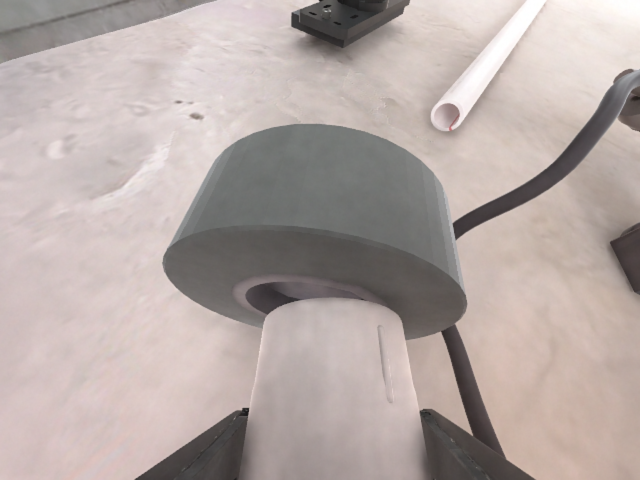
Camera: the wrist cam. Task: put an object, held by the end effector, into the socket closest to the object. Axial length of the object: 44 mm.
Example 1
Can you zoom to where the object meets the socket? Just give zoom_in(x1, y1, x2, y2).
zoom_in(170, 120, 530, 480)
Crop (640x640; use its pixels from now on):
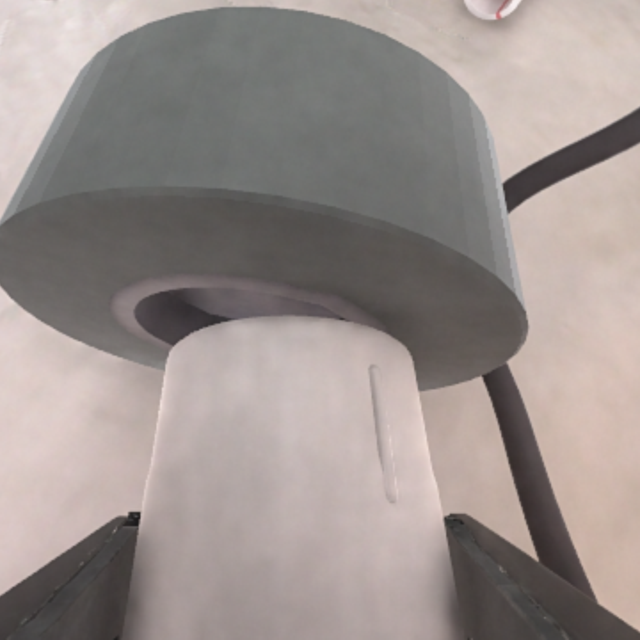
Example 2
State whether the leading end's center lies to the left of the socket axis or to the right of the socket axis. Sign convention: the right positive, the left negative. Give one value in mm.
7.5
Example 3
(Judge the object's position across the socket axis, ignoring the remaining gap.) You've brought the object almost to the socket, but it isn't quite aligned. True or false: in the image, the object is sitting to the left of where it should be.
False
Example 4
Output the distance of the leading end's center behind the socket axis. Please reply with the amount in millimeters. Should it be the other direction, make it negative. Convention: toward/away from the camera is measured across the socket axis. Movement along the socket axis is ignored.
-3.5
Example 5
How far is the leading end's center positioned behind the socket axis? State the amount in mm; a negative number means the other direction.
-3.5
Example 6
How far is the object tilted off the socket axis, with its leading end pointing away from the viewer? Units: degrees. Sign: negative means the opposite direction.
5
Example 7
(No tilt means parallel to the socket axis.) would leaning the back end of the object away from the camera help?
yes
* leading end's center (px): [288, 363]
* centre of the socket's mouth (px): [249, 336]
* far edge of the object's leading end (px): [281, 397]
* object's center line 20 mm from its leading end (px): [289, 498]
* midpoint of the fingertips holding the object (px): [290, 555]
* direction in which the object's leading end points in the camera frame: [0.02, -0.80, 0.61]
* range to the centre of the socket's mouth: 8.8 cm
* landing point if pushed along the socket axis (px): [291, 336]
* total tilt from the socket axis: 8°
